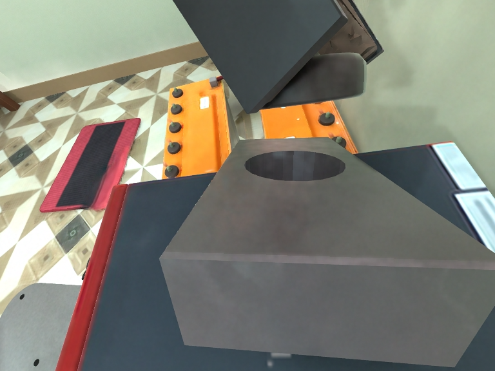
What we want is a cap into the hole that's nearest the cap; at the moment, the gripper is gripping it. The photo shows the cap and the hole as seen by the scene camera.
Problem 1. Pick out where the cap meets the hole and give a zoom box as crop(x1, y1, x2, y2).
crop(180, 30, 420, 270)
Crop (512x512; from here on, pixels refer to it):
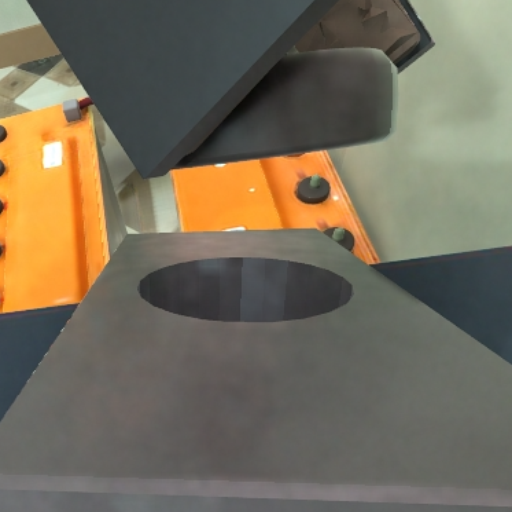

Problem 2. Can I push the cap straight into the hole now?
No. Tilt the cap's rear end 4.8 deg right, pivoting on its leading end. Move the cap 2.3 mm left and 1.7 mm to the far side. Then slide it straight in.

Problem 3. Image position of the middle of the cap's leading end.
[260, 156]

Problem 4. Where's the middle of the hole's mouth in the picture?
[240, 282]

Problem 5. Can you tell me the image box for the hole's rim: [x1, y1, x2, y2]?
[137, 257, 354, 322]

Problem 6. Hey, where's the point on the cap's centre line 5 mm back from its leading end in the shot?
[259, 120]

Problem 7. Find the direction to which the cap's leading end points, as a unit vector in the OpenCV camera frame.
[0.13, 0.92, 0.36]

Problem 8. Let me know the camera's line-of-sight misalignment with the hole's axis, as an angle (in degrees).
72.5 deg

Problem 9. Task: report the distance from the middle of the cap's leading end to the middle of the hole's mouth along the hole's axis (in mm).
20.8 mm

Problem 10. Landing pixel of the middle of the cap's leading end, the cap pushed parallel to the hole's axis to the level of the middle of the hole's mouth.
[253, 286]

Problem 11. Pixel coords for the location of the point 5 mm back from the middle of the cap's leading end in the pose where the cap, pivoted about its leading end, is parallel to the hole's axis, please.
[262, 120]
